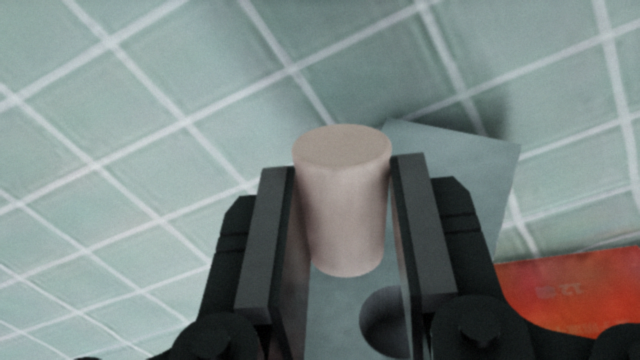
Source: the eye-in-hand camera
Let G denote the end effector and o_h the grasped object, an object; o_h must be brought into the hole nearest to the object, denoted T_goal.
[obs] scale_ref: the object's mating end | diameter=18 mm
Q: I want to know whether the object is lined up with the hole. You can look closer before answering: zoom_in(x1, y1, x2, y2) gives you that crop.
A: zoom_in(200, 20, 540, 360)
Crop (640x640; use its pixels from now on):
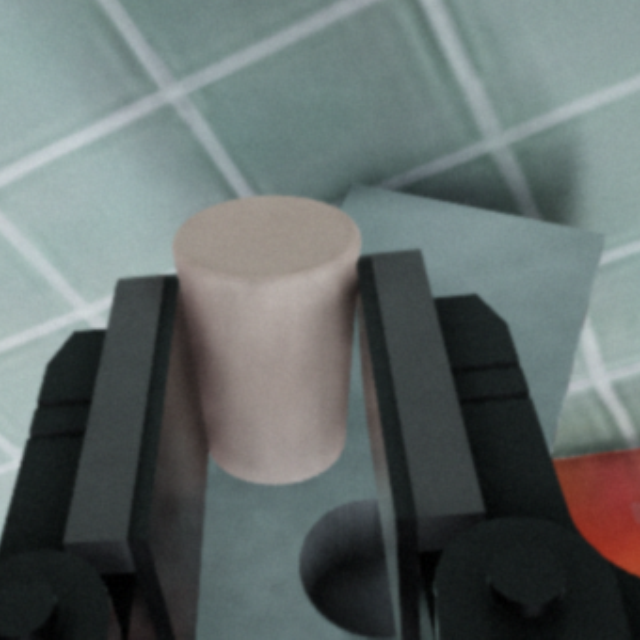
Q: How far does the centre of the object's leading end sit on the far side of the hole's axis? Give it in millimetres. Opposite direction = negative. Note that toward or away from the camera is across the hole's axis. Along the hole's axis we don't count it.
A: -2.5
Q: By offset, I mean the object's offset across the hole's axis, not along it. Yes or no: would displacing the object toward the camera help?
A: No
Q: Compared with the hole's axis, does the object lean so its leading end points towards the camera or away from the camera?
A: Towards
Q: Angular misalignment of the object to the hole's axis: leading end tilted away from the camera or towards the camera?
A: Towards
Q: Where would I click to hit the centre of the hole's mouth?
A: (377, 565)
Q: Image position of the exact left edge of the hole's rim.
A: (299, 563)
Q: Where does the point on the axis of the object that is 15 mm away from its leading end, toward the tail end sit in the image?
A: (270, 332)
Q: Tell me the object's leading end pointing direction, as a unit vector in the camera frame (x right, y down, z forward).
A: [0.06, 0.86, 0.51]
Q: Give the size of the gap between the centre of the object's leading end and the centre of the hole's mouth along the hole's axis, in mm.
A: 31.5
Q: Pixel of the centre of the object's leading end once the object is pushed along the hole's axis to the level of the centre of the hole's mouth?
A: (286, 579)
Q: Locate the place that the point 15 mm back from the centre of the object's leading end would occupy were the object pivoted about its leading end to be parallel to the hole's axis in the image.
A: (269, 355)
